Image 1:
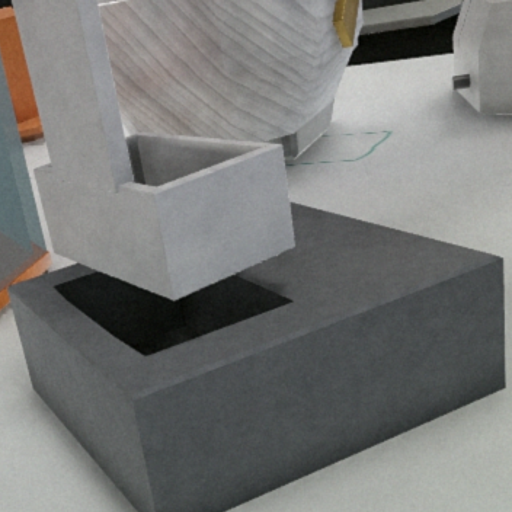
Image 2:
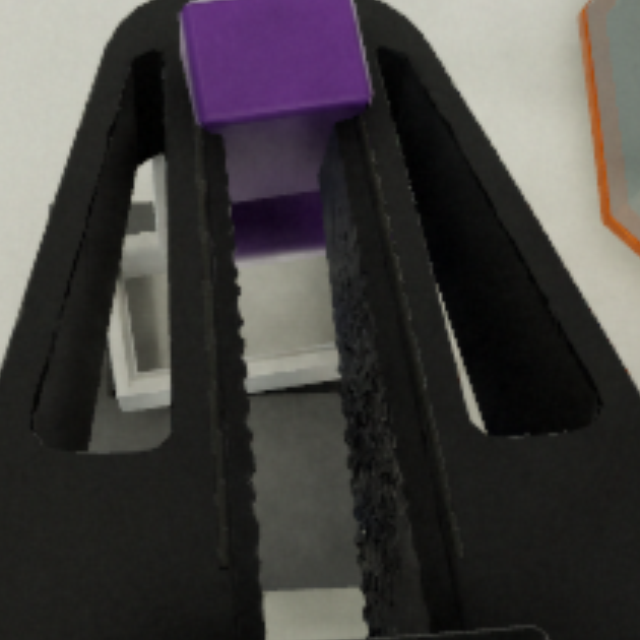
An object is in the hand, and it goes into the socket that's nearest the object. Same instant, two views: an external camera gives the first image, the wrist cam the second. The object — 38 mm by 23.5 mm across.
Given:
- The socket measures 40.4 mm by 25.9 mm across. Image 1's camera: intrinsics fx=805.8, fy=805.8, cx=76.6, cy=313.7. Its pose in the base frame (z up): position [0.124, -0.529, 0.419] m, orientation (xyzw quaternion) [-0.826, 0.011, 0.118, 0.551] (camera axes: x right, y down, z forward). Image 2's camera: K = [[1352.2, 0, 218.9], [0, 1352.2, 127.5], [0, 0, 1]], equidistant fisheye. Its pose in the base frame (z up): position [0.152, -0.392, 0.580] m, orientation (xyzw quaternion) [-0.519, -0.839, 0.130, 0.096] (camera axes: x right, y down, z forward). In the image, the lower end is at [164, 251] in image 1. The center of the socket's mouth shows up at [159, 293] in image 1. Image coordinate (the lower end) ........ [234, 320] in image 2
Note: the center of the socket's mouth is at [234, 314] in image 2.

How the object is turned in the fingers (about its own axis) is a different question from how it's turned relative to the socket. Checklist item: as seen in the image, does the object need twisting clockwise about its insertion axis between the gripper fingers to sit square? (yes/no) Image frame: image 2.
Yes
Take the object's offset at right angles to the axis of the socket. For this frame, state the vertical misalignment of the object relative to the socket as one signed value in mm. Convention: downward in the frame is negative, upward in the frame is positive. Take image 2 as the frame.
-2.2 mm
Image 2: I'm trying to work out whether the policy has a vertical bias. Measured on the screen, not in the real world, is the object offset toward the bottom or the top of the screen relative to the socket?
Bottom
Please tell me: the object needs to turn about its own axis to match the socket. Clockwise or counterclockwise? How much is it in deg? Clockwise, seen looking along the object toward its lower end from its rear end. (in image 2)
7.4° clockwise
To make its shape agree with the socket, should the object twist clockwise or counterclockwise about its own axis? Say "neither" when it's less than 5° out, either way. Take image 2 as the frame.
clockwise
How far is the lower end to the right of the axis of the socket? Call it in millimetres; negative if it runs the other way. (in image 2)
-0.2
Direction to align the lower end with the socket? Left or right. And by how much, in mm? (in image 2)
0.2 mm right
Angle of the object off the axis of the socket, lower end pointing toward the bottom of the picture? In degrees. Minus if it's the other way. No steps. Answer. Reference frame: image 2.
1.0
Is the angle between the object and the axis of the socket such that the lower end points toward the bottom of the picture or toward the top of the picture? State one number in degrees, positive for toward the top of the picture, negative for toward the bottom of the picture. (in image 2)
-1.0
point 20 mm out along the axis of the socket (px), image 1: [137, 178]
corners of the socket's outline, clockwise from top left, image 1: [49, 287], [171, 246], [294, 301], [142, 358]
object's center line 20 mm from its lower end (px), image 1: [141, 132]
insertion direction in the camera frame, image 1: [0.21, 0.91, 0.37]
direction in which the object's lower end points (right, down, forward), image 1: [0.22, 0.90, 0.38]
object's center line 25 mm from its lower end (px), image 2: [240, 283]
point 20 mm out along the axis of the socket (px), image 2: [239, 288]
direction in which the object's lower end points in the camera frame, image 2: [-0.02, 0.34, 0.94]
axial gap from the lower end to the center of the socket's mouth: 7.0 mm
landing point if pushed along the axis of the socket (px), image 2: [233, 328]
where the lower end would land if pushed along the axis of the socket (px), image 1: [171, 289]
